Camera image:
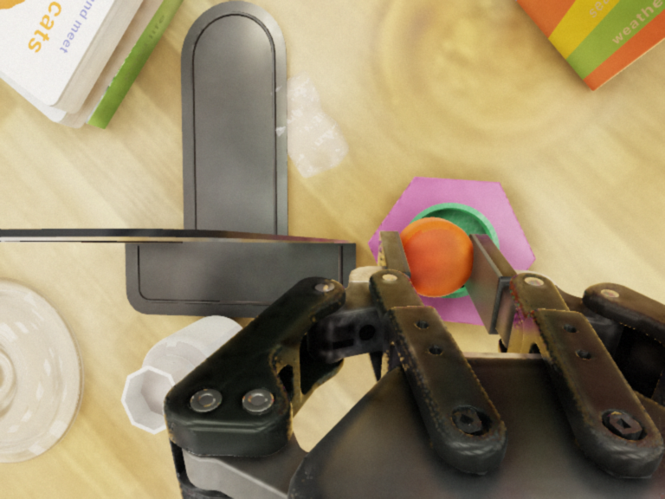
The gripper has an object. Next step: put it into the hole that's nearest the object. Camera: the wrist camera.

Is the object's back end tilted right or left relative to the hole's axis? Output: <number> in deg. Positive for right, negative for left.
10
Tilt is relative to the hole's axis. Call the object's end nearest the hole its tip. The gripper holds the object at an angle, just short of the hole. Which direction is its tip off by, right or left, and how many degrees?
Left, 10 degrees
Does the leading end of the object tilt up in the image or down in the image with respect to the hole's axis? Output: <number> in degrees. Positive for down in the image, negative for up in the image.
-10
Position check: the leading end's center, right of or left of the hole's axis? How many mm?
left, 8.2 mm
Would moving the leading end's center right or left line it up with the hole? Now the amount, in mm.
right, 8.2 mm
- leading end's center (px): (429, 253)
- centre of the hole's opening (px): (449, 250)
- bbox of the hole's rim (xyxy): [405, 207, 494, 293]
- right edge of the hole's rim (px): (494, 251)
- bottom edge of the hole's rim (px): (448, 293)
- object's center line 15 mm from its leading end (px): (439, 263)
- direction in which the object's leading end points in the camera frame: [0.00, -0.22, 0.98]
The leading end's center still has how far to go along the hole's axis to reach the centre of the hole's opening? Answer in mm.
Can't tell exactly from nearly end-on: about 0 to 10 mm. A side view would help.
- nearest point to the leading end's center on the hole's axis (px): (451, 251)
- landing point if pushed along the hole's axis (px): (428, 252)
